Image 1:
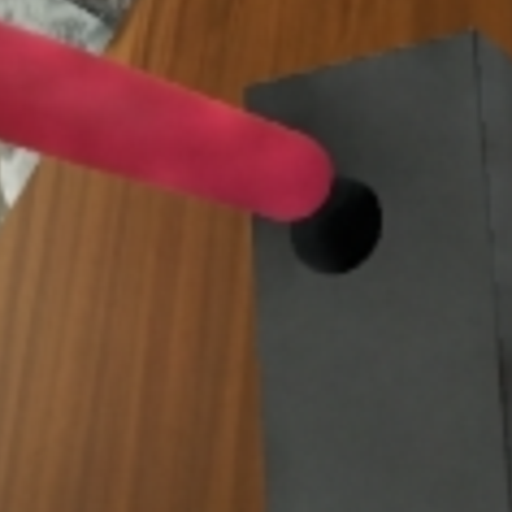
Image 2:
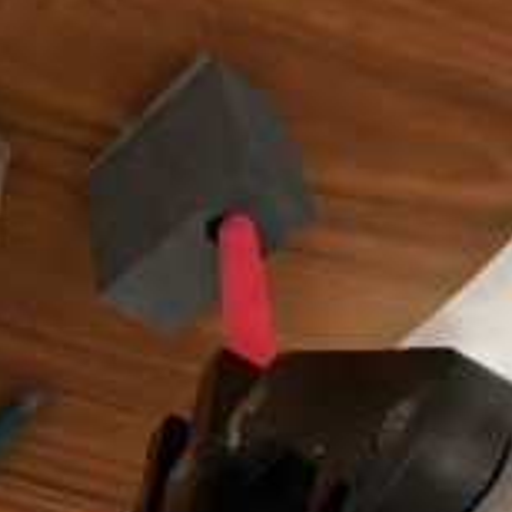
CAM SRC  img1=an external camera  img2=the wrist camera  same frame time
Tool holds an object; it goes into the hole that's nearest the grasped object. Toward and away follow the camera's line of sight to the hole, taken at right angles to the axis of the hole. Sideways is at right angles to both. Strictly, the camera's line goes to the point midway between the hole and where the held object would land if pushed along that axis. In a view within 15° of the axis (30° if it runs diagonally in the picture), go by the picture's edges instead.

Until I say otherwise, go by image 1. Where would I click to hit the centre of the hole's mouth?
x=335, y=225
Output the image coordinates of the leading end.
x=308, y=183
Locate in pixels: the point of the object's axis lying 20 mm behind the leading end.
x=172, y=138
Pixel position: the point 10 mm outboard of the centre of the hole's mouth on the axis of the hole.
x=290, y=207
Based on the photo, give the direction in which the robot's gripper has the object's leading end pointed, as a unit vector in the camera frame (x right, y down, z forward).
[0.74, 0.14, 0.66]
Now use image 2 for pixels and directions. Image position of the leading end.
x=236, y=224
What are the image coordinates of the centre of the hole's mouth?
x=225, y=228
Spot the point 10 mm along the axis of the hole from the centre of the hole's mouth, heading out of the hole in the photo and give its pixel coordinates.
x=232, y=254
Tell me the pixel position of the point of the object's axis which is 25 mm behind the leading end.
x=242, y=277
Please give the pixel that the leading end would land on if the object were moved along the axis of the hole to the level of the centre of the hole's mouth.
x=233, y=216
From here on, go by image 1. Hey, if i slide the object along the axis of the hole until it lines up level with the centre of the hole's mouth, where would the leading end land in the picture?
x=322, y=189
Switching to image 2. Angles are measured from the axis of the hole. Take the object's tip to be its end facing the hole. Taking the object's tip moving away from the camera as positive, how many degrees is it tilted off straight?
12.3°
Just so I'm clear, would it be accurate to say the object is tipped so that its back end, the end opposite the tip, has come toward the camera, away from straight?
Yes
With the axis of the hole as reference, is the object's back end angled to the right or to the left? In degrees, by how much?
left, 4.1°
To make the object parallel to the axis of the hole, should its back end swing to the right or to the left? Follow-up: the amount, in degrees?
right, 4.1°
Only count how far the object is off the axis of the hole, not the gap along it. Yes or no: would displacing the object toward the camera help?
No
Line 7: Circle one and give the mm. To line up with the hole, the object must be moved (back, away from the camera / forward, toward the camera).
Back, away from the camera, 3.3 mm
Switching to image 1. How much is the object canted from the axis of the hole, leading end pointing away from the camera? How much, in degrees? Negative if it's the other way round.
-12.5
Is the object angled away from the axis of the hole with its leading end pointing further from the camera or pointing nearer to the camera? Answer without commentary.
nearer
